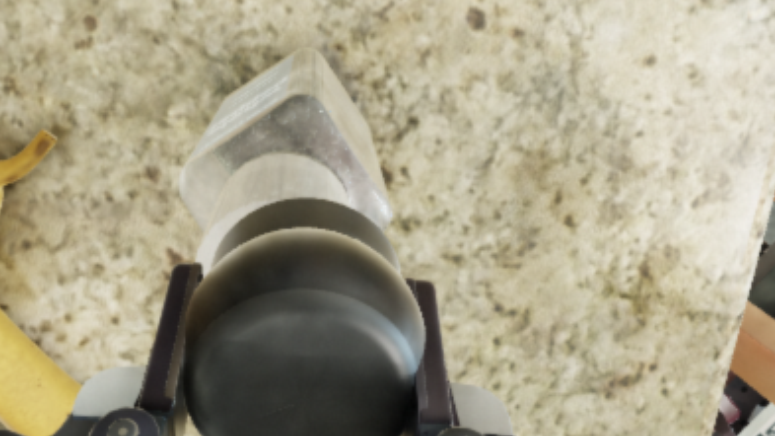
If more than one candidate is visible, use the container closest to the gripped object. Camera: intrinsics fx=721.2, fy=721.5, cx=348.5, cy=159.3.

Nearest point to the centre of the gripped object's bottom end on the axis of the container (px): (276, 282)
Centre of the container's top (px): (277, 277)
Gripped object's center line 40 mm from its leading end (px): (302, 389)
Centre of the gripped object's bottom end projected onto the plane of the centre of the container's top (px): (305, 278)
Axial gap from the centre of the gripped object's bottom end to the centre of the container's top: 2.8 mm

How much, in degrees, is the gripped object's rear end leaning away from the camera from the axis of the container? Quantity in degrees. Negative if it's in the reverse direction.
5
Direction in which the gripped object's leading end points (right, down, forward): [-0.04, -0.37, 0.93]
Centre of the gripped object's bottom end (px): (305, 283)
